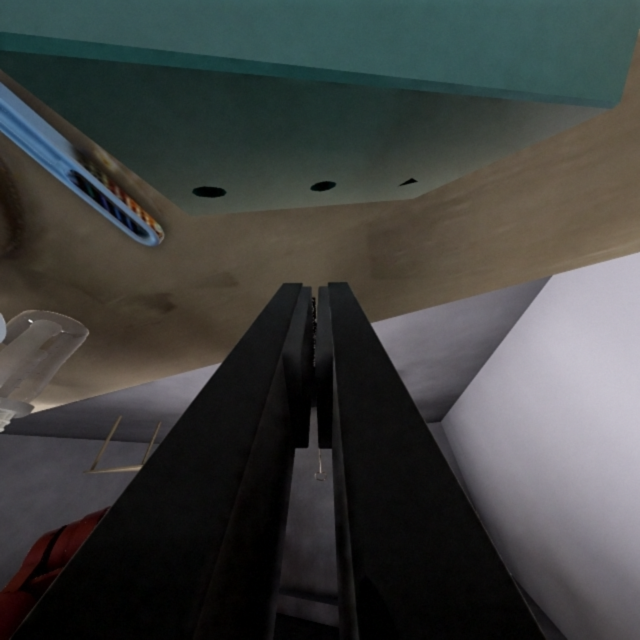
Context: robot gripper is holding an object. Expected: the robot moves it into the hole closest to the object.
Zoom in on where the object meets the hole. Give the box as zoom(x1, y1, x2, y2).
zoom(190, 150, 410, 370)
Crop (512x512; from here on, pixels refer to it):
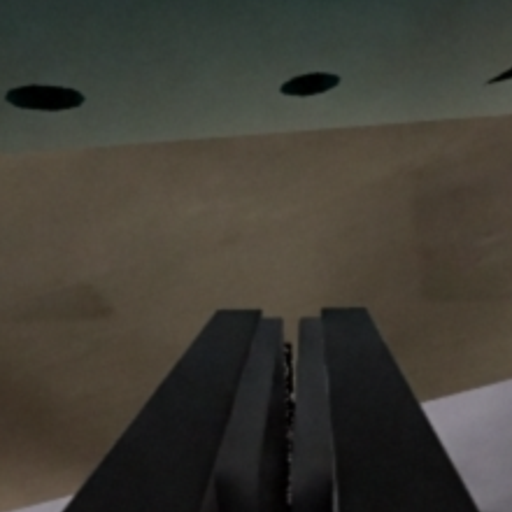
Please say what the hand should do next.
Tilt the object's rear end 7° right and 14° towards the camera, pivoting on its leading end. Shift the object 7 mm right. Then guide it straight in.
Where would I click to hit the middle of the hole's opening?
(309, 85)
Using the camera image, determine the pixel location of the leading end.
(288, 342)
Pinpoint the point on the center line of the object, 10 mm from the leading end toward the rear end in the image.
(290, 402)
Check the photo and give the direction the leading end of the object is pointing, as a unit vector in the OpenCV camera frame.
[-0.02, -0.85, -0.53]
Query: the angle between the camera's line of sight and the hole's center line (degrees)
73
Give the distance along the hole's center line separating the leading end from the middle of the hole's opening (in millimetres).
30
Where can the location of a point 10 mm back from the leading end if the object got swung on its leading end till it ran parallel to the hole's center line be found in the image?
(298, 408)
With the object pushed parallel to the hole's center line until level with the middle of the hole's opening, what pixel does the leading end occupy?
(249, 94)
